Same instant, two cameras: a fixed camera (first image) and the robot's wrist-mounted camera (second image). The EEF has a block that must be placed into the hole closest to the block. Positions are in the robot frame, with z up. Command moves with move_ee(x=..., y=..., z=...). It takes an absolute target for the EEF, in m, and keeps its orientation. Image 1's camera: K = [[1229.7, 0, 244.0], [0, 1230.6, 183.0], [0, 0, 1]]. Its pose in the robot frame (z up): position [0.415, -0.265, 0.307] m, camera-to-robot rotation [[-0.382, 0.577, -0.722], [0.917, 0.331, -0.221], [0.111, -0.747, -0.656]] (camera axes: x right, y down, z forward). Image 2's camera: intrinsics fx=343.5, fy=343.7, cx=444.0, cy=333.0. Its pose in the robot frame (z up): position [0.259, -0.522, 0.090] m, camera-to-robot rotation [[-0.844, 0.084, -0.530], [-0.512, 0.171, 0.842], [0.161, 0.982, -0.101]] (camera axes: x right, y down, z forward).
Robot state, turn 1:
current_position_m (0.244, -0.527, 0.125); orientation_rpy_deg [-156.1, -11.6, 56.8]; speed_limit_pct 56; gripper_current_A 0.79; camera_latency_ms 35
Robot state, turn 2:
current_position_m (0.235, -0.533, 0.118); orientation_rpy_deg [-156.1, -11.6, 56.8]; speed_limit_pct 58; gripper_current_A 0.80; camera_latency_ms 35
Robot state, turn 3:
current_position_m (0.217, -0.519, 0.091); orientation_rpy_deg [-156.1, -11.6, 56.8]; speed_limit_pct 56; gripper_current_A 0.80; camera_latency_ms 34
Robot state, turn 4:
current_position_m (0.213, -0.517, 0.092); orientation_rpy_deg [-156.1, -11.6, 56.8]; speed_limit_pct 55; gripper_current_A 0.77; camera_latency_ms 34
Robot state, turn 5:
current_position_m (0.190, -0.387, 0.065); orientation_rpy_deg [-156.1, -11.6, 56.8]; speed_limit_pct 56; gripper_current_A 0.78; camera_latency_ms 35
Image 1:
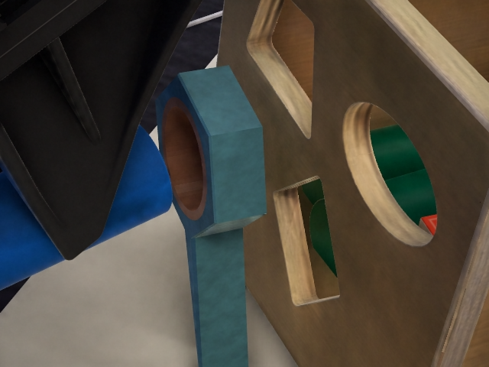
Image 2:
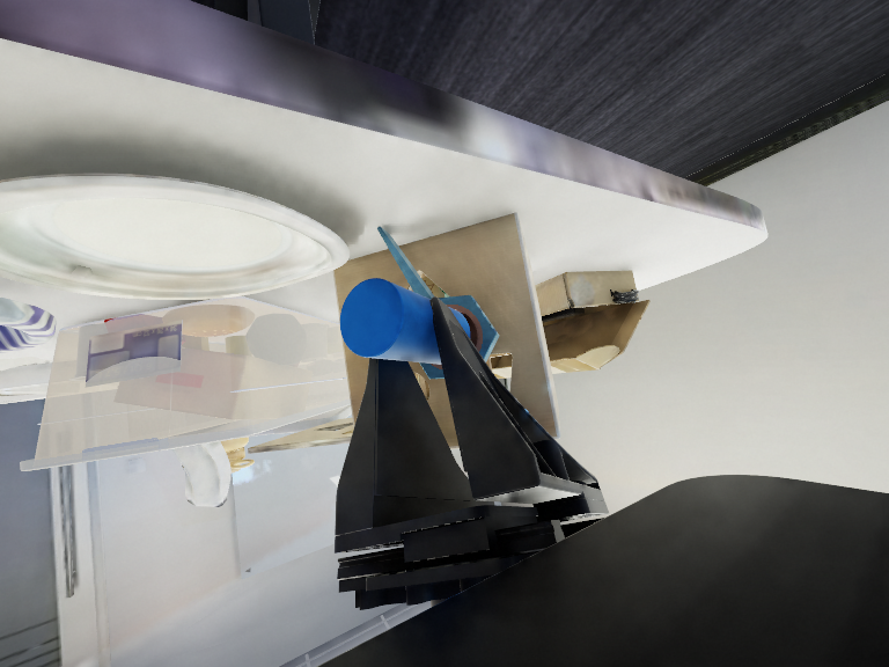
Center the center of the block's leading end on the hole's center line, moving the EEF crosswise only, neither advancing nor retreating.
move_ee(x=0.190, y=-0.387, z=0.065)
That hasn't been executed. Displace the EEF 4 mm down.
move_ee(x=0.190, y=-0.387, z=0.061)
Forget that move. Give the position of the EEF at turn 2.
(0.235, -0.533, 0.118)
